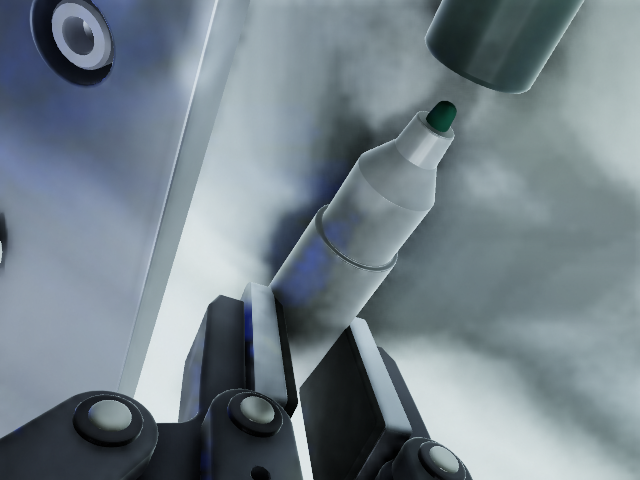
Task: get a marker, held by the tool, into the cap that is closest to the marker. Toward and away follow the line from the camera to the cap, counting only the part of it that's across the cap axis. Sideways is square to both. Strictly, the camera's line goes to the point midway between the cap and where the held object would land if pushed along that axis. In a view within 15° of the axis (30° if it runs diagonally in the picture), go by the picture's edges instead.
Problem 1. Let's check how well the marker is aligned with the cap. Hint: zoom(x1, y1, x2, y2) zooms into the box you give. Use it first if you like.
zoom(320, 0, 610, 290)
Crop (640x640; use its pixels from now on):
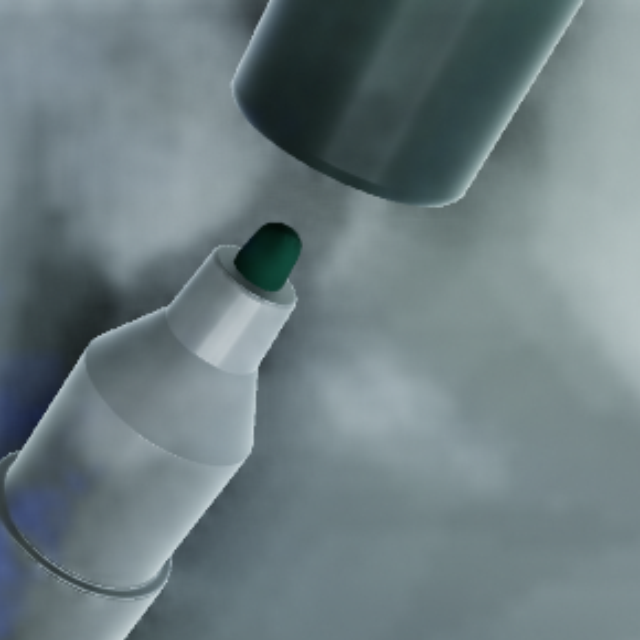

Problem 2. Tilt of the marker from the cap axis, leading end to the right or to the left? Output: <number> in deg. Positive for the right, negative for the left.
7

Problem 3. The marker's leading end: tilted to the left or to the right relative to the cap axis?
right

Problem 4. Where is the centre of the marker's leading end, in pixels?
[289, 229]

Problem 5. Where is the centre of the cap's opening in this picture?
[345, 140]

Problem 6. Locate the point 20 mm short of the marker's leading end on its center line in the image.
[144, 433]

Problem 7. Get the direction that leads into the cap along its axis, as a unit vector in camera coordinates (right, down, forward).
[0.33, -0.73, -0.60]

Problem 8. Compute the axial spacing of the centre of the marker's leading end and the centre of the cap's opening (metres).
0.0070

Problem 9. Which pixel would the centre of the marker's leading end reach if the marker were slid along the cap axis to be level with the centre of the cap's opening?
[338, 137]

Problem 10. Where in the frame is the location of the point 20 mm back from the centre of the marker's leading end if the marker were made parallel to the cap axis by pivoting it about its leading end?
[171, 447]
